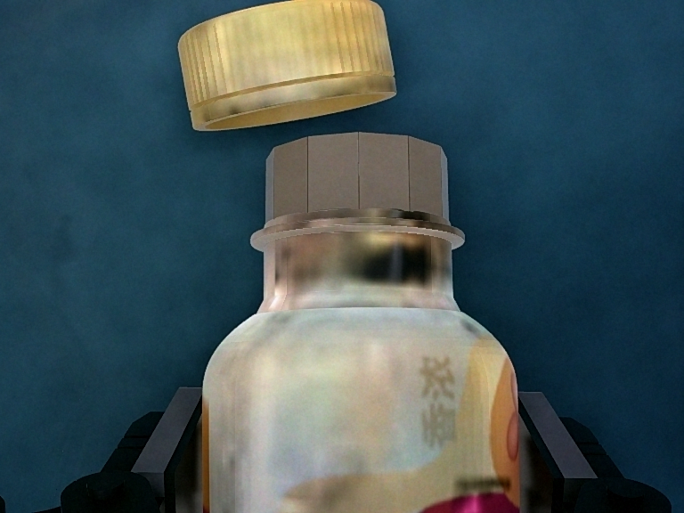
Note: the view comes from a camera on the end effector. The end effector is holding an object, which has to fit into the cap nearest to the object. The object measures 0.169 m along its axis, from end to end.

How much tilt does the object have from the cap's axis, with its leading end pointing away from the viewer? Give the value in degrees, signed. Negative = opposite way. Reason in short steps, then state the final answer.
If it were straight, the object would be seen about 89° from end-on
It's seen about 74° from end-on
Its back end leans 89 - 74 = 15° toward the viewer, so its leading end points away from the viewer
Final answer: +15
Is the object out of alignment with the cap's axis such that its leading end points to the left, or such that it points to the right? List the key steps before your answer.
Leading end at (356, 159)
50 mm back along its center line: (359, 429)
If it were straight, that would be at (399, 412)
The difference has a component of 42.8 px to the left
At about 5.31 px/mm, that's 42.8 / 5.31 = 8.1 mm
Its back end leans asin(8.1 / 50) = 9° that way, so its leading end points to the right
Final answer: Right
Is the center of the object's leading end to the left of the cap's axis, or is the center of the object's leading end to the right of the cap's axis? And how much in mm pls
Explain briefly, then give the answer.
Leading end at (356, 159), cap at (295, 112)
Gap along the axis ≈ 11.0 mm
Pushed straight in, it lands at (346, 101)
Its miss has a component of 52.0 px to the right
Scale that way ≈ 5.24 px/mm
Offset = 52.0 / 5.24 = 9.9 mm
Final answer: Right, 9.9 mm
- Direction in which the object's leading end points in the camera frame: [-0.01, -0.99, 0.15]
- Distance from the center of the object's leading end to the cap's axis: 10.9 mm
